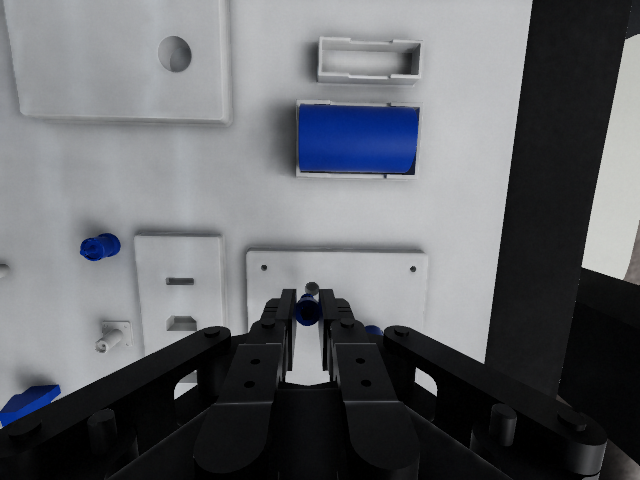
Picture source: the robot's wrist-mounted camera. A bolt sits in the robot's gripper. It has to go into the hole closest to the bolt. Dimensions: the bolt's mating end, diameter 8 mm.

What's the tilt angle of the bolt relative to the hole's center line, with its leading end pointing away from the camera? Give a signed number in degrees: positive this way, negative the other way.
10
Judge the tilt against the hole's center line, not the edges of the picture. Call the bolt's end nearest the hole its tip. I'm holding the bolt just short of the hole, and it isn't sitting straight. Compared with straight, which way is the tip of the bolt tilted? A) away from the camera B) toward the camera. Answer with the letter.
A
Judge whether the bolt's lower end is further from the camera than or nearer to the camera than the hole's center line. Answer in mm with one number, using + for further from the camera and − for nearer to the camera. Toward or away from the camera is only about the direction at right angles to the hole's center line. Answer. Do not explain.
1.8
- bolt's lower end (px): [307, 300]
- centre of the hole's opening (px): [311, 289]
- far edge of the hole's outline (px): [311, 296]
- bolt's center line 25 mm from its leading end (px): [307, 311]
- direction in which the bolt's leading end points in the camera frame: [-0.05, -0.02, 1.00]
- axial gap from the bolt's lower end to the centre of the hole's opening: 13.5 mm
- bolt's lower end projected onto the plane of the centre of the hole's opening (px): [307, 291]
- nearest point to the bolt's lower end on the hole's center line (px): [311, 297]
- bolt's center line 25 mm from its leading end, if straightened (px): [306, 319]
